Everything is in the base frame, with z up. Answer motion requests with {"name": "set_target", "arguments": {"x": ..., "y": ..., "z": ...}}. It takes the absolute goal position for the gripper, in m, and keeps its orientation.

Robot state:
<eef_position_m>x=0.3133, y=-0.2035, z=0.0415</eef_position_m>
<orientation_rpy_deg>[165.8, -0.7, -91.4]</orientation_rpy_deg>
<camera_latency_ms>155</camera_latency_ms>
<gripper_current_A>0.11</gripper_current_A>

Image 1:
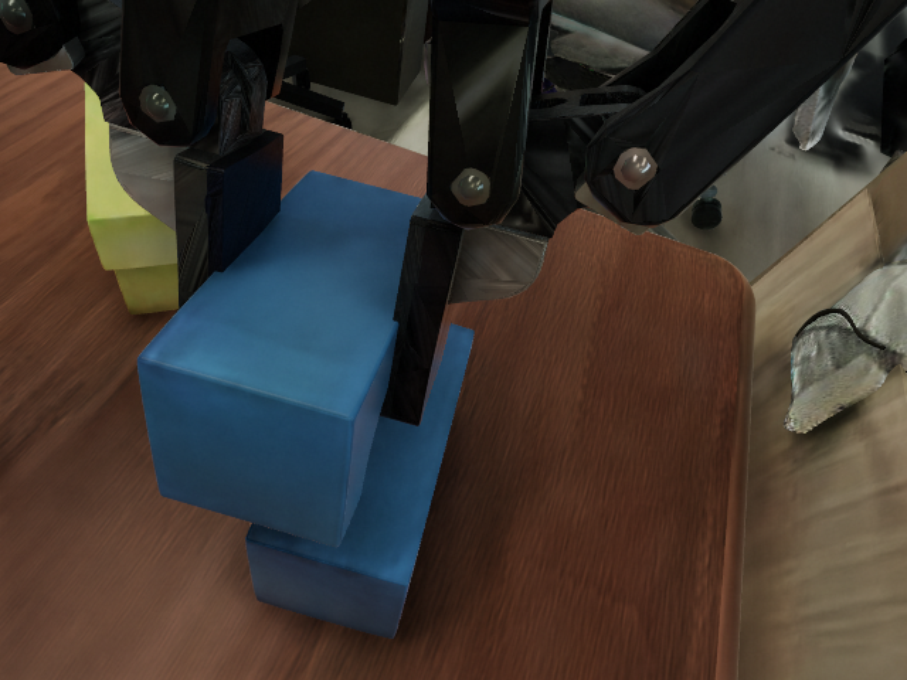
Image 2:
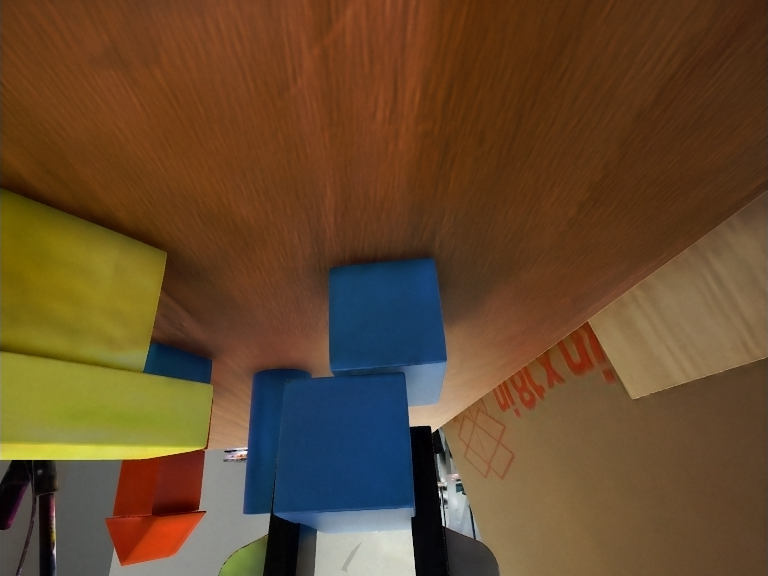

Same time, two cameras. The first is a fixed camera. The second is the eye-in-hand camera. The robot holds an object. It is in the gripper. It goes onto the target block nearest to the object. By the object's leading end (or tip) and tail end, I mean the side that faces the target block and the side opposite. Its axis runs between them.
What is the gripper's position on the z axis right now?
0.0415
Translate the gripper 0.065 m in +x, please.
{"name": "set_target", "arguments": {"x": 0.3783, "y": -0.2035, "z": 0.0415}}
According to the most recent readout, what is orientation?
[165.8, -0.7, -91.4]
